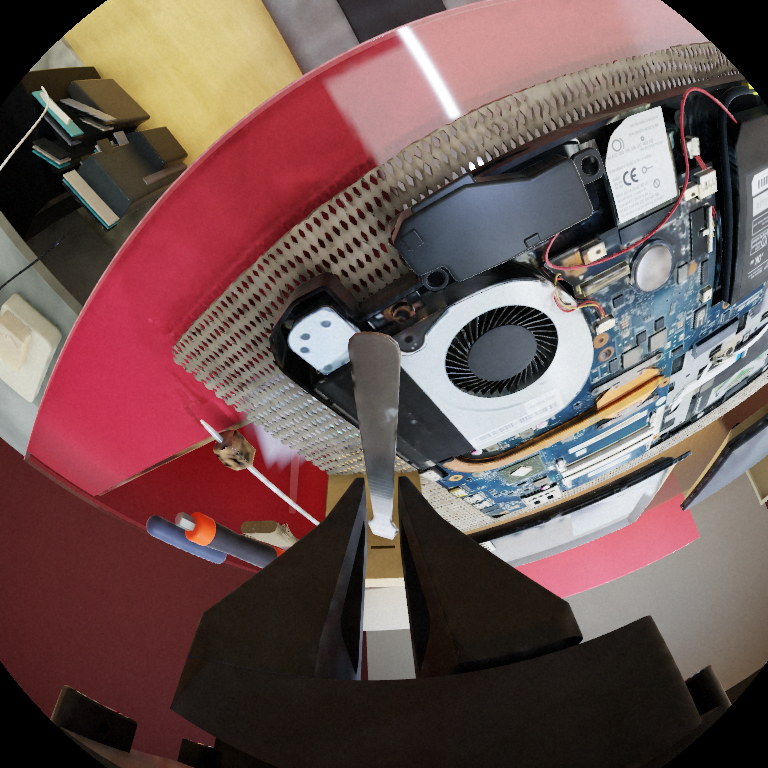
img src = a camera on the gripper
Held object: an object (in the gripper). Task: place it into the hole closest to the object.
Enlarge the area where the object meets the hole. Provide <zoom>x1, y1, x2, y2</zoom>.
<zoom>330, 460, 430, 560</zoom>
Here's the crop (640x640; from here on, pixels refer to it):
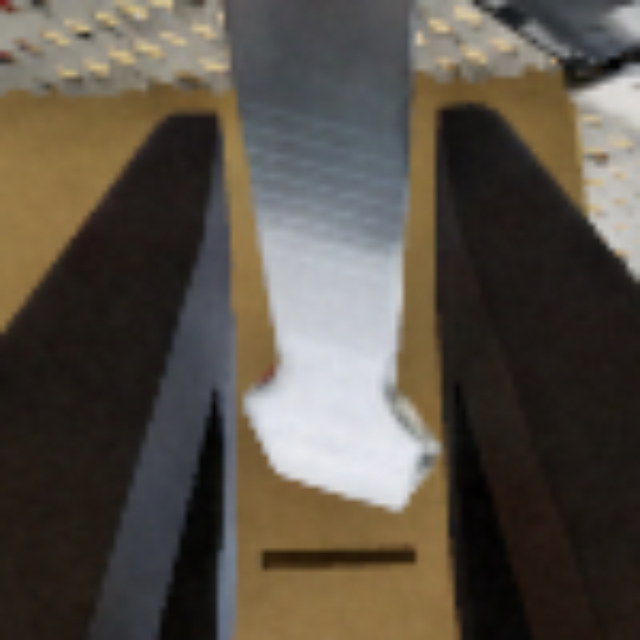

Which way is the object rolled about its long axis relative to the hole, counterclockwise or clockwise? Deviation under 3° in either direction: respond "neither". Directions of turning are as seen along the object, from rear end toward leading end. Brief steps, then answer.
Across its leading end, its midline runs from [279, 473] to [403, 506]
Matched to the hole, that would run from [276, 492] to [405, 488]
So it's rolled about 18° clockwise
Answer: clockwise

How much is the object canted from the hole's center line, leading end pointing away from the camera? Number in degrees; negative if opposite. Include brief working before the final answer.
If it were straight, the object would be seen about 17° from end-on
It's seen about 17° from end-on
Its rear end leans 17 - 17 = 0°
Answer: 0

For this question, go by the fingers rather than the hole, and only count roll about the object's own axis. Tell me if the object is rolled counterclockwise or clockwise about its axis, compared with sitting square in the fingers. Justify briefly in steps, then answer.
Across its leading end, its midline runs from [279, 473] to [403, 506]
Square in the fingers, that would run from [276, 492] to [405, 488]
So it's rolled about 18° clockwise
Answer: clockwise
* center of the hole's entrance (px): [337, 558]
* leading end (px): [341, 490]
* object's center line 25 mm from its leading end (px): [334, 383]
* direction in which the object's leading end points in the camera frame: [0.02, 0.69, 0.72]
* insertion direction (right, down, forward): [0.01, 0.70, 0.72]
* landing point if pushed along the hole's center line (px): [344, 557]
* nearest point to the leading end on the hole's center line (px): [333, 491]
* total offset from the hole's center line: 0.6 mm
